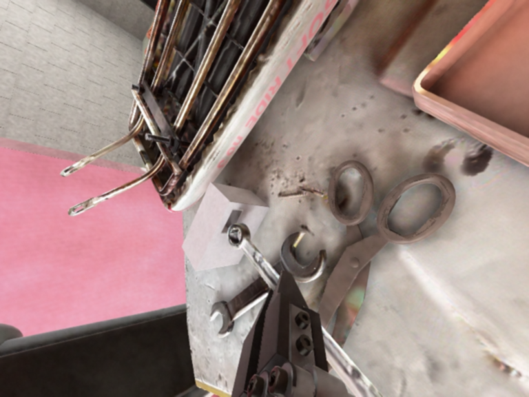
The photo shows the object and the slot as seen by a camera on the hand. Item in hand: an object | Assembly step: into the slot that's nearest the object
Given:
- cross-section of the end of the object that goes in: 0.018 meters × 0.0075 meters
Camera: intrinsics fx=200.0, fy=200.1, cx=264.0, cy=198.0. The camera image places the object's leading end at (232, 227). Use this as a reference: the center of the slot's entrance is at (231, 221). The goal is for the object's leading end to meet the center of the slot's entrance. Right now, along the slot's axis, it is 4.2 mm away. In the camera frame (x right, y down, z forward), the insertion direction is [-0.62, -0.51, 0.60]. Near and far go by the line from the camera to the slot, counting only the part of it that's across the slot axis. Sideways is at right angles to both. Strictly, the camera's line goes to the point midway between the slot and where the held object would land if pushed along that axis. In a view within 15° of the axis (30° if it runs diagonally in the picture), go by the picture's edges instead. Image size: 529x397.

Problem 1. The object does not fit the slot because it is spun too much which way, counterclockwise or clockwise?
counterclockwise
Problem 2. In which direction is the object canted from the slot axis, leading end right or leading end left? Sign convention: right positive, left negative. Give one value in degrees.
1.3
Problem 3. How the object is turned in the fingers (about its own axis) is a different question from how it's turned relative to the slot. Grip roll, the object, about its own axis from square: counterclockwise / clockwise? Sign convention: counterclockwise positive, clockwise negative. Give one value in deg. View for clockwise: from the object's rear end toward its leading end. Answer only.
6.0
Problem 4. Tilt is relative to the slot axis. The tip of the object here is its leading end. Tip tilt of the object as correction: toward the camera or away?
As correction, the tip should be tilted 2.1° away from the camera.
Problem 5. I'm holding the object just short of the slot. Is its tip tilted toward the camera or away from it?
Toward the camera.
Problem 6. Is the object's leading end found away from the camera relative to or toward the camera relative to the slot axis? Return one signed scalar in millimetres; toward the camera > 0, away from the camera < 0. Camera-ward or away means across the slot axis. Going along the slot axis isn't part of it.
-0.7
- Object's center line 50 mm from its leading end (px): (275, 279)
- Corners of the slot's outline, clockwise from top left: (232, 209), (242, 210), (231, 232), (221, 232)
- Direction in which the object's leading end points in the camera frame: [-0.61, -0.54, 0.58]
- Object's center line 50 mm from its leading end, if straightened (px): (275, 277)
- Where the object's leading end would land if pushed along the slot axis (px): (229, 224)
